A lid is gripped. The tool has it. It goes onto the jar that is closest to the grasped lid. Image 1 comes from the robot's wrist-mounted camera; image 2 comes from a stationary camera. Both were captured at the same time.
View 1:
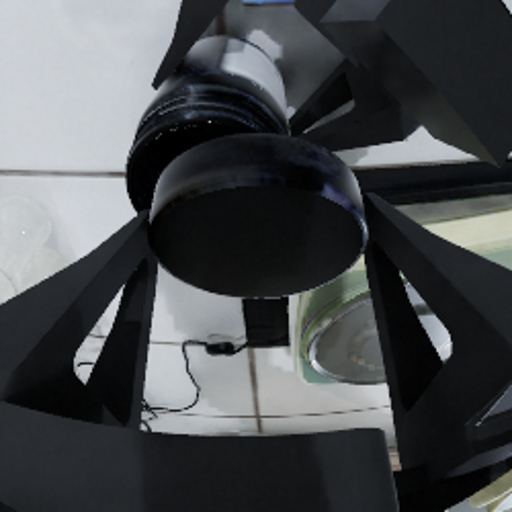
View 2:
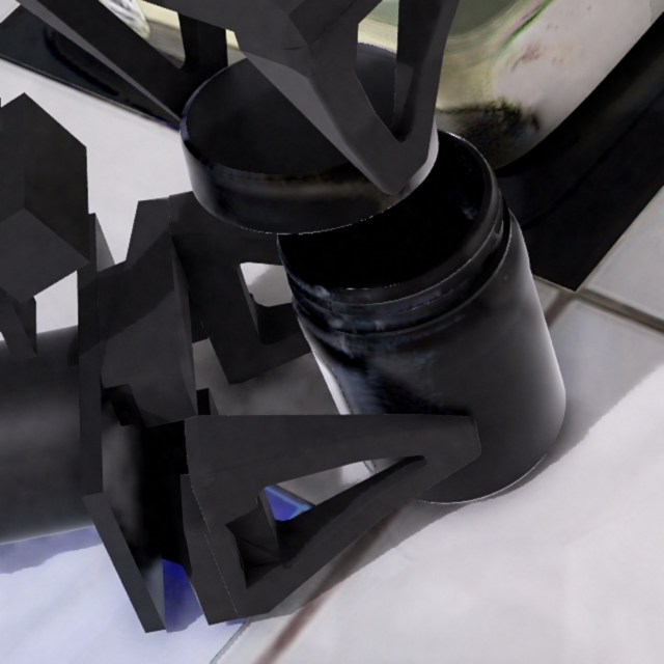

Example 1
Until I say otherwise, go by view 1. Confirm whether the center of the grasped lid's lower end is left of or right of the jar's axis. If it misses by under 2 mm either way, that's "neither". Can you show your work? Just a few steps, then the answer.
Leading end at (257, 209), jar at (205, 194)
Gap along the axis ≈ 10.8 mm
Pushed straight on, it lands at (257, 189)
Its miss has a component of 51.9 px right
Scale that way ≈ 2.94 px/mm
Offset = 51.9 / 2.94 = 17.7 mm
So: right
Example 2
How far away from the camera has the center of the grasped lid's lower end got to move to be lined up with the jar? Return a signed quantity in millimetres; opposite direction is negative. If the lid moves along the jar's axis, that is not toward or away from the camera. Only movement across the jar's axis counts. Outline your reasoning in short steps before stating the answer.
View 1: leading end at (257, 209), jar at (205, 194)
View 2: leading end at (313, 158), jar at (382, 203)
Let g be the gap along the axis, d the offset away from view 1's camera, and s the offset to the right in view 1
s ≈ 17.7 mm
In view 1 it looks 1.6 mm out along the axis: 0.62 g + 0.78 d - 0.08 s = 1.6
In view 2 it looks -12.6 mm across the axis (right is positive): 0.88 d - 0.47 s = -12.6
Solving: g = 11.0 mm, d = -4.9 mm
So: 4.9
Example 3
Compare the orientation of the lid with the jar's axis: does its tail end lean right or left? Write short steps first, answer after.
Leading end at (257, 209)
10 mm back along its center line: (258, 235)
If it were straight, that would be at (257, 230)
The difference has a component of 1.6 px right
At about 3.36 px/mm, that's 1.6 / 3.36 = 0.5 mm
Its tail end leans asin(0.5 / 10) = 3° that way, so its leading end points left
So: right
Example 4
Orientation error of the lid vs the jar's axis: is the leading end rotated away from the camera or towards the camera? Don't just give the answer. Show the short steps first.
If it were straight, the lid would be seen about 40° from end-on
It's seen about 52° from end-on
Its tail end leans 52 - 40 = 12° away from the camera, so its leading end points towards the camera
So: towards
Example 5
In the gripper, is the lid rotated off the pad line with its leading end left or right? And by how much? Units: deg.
0 deg
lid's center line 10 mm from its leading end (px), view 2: (307, 126)
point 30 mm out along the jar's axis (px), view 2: (352, 120)
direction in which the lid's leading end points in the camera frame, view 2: [0.15, 0.76, 0.63]
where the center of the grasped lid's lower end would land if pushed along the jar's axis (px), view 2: (325, 187)
